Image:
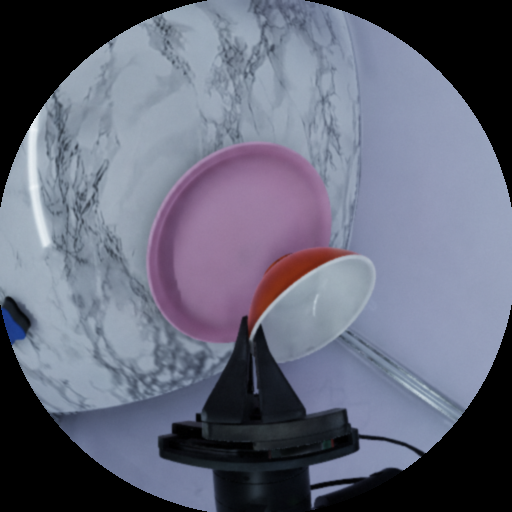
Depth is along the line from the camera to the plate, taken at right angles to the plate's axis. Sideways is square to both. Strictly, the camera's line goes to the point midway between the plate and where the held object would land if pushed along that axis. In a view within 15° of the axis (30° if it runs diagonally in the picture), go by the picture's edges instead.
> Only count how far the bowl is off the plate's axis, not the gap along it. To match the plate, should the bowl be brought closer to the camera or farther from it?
Closer

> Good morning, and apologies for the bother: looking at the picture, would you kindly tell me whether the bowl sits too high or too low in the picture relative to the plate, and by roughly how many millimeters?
Too low, by 2.4 mm

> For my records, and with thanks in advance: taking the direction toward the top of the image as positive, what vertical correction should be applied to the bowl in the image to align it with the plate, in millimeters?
+2.4 mm

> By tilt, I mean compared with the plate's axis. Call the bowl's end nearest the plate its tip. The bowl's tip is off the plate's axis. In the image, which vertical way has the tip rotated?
Up

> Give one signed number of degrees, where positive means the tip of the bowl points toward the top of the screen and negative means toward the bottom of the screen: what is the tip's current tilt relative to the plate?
13

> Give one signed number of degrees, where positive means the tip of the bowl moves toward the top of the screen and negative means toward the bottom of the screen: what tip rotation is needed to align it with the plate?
-13

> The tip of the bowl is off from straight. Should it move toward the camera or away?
toward

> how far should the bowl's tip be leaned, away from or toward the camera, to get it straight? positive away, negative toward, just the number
-8°

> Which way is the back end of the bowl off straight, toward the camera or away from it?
Toward the camera, by 8°.
